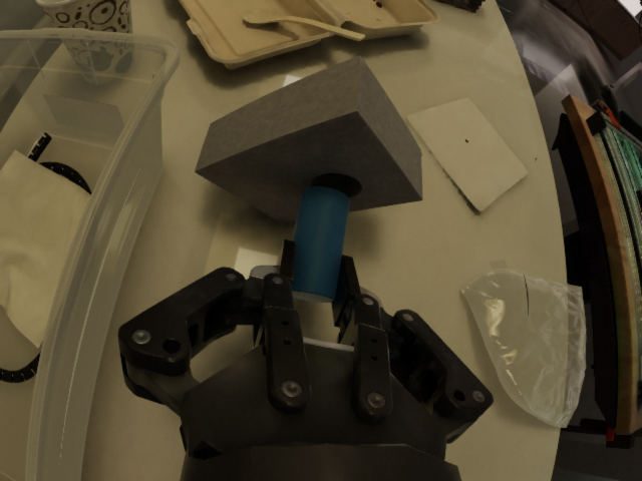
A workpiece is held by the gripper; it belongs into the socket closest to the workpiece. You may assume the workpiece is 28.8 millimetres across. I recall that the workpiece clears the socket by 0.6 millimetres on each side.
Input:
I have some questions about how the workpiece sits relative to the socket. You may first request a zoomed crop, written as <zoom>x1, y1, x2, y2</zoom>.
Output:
<zoom>230, 120, 440, 330</zoom>
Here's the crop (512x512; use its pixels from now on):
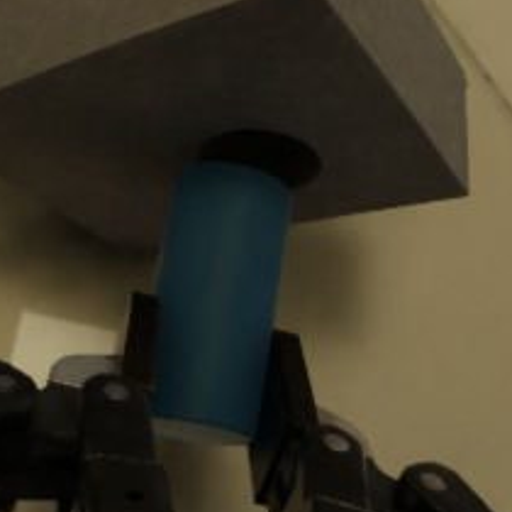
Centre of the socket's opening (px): (259, 162)
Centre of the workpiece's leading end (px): (233, 190)
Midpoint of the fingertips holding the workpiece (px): (205, 349)
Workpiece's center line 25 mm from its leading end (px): (217, 287)
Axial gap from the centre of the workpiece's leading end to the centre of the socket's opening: 6.5 mm
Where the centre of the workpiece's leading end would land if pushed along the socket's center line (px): (236, 167)
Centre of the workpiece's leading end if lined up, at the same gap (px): (257, 185)
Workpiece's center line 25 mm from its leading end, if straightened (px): (222, 287)

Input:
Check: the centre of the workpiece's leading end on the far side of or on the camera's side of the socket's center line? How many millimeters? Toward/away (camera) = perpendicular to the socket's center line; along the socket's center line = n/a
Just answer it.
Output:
3.9 mm to the far side

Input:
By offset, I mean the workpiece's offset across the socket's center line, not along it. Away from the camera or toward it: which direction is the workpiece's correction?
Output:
Toward the camera.

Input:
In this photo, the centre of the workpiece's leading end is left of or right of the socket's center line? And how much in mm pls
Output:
5.4 mm left

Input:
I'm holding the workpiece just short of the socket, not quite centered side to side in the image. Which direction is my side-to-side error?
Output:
Leftward.

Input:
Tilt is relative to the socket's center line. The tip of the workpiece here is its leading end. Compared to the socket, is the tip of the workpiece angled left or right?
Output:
Right.

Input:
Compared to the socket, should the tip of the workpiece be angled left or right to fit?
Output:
Left.

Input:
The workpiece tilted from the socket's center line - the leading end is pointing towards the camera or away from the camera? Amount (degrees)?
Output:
0 degrees

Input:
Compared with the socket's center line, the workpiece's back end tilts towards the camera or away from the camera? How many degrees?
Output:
0 degrees
